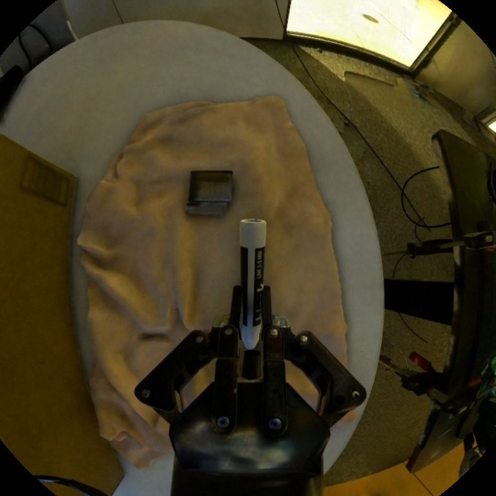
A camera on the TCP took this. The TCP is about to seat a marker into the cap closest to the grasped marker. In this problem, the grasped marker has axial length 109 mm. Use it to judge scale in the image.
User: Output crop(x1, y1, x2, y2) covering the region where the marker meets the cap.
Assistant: crop(210, 280, 310, 380)
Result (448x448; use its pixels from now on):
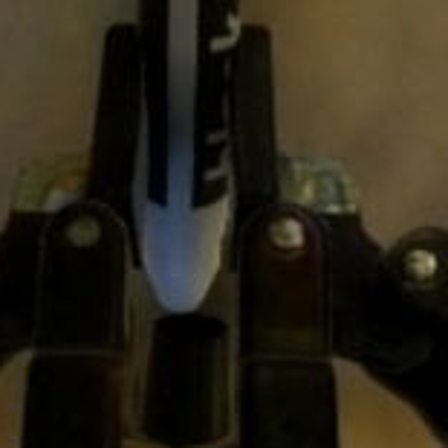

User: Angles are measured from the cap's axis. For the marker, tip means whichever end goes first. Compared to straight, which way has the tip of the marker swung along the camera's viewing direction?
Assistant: Away from the camera

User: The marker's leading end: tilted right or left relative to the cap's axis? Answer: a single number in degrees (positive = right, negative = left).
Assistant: 1

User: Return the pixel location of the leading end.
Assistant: (180, 298)

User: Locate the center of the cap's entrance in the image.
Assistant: (190, 326)

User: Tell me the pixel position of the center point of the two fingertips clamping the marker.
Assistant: (186, 58)

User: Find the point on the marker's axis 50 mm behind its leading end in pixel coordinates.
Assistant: (186, 80)

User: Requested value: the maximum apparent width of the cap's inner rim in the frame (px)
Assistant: 74 px

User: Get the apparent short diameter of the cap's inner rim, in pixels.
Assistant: 26 px

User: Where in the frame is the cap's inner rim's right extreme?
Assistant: (228, 328)

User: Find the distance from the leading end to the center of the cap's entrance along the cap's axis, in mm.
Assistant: 6 mm

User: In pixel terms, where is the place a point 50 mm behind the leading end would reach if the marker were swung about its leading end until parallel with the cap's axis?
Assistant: (194, 49)

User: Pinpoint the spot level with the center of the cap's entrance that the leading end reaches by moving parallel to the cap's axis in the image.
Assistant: (179, 325)

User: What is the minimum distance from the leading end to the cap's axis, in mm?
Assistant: 2 mm
